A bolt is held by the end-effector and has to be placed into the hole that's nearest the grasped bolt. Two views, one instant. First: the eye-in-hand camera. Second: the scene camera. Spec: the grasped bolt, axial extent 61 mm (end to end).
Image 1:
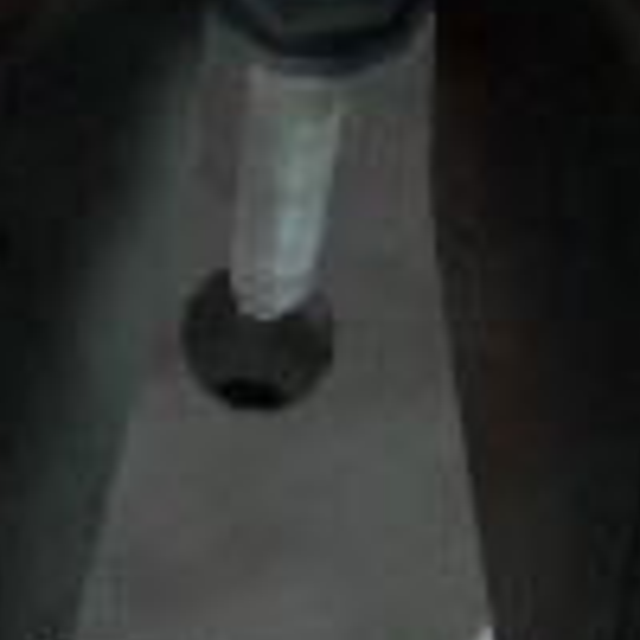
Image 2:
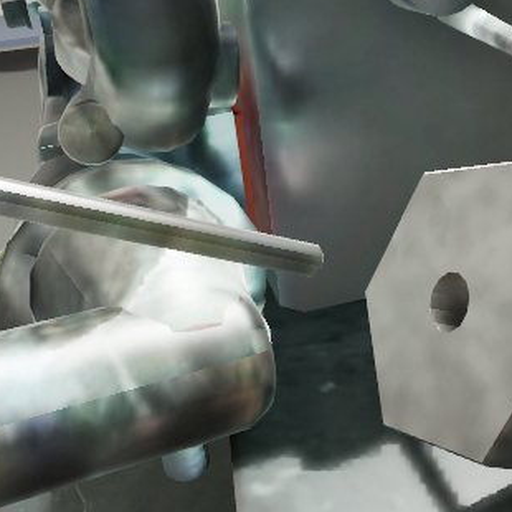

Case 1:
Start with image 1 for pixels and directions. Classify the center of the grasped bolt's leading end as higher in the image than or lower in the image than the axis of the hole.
Lower
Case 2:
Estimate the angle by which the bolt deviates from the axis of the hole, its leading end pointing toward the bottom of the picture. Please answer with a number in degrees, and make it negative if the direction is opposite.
0
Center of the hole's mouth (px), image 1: [258, 335]
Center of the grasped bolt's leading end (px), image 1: [271, 276]
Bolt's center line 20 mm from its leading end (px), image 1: [285, 174]
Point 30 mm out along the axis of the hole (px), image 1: [276, 203]
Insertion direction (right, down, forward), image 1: [-0.06, 0.22, 0.97]
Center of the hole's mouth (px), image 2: [449, 302]
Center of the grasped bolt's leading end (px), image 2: [316, 261]
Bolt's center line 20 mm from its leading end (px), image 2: [173, 232]
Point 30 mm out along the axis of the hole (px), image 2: [257, 262]
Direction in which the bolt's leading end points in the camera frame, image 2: [0.90, 0.21, 0.38]
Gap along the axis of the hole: 22 mm
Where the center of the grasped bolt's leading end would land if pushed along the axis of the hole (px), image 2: [449, 290]
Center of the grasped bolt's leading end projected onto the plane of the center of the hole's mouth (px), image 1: [259, 365]
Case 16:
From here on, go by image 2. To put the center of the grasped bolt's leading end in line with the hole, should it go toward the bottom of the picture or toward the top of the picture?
Down
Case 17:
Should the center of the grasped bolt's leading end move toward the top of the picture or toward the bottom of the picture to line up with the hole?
Down
